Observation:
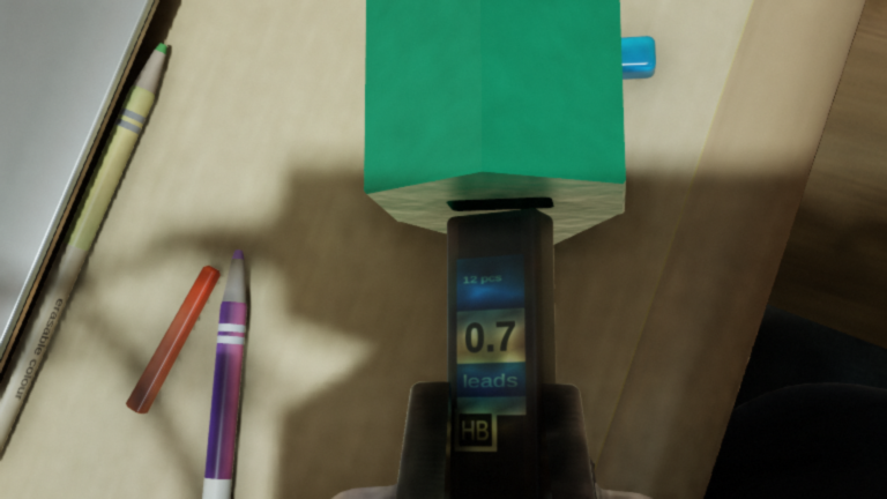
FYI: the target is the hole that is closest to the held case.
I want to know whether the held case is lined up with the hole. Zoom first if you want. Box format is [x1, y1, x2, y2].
[300, 79, 720, 499]
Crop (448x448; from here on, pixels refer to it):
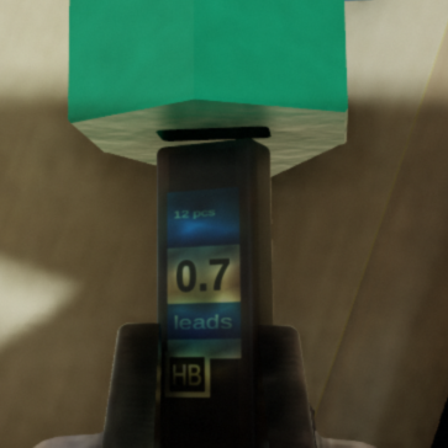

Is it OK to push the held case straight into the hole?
No. Twist the held case 17° clockwise, as seen from its tail end. Then push it straight in.

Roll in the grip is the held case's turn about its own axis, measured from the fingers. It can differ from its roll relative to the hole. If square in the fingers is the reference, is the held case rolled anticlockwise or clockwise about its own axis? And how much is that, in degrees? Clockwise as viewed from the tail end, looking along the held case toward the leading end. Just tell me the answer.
anticlockwise, 24°

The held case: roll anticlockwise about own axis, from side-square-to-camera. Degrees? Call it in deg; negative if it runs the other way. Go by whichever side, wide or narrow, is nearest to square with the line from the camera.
+23
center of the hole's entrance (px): [214, 134]
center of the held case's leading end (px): [213, 146]
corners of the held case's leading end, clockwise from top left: [153, 146], [253, 135], [272, 146], [176, 155]
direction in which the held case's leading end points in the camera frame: [0.00, -0.98, 0.18]
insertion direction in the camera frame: [0.00, -0.99, 0.16]
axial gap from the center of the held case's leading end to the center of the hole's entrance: 2.2 mm
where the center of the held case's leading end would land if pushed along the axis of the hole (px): [213, 133]
